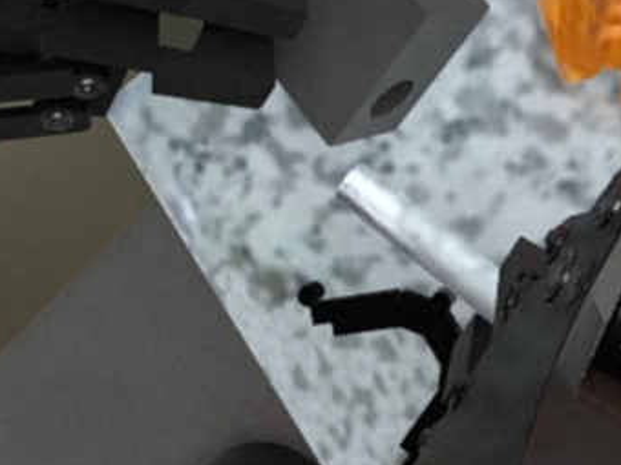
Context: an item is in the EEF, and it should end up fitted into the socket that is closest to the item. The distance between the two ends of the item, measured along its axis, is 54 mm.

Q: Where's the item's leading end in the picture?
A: (351, 182)
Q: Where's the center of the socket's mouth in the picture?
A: (391, 98)
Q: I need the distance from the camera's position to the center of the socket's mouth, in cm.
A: 20.6 cm
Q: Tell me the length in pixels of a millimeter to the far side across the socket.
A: 1.9
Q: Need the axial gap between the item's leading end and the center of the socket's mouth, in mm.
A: 10 mm
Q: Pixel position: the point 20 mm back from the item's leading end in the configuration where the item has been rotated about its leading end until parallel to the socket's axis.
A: (419, 270)
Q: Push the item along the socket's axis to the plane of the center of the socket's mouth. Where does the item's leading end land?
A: (319, 141)
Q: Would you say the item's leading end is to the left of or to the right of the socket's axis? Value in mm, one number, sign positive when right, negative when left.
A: -15
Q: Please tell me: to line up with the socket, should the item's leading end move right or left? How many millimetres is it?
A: Right, 15 mm
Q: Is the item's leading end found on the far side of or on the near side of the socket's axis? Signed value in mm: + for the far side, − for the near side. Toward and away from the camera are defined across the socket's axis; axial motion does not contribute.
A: -6
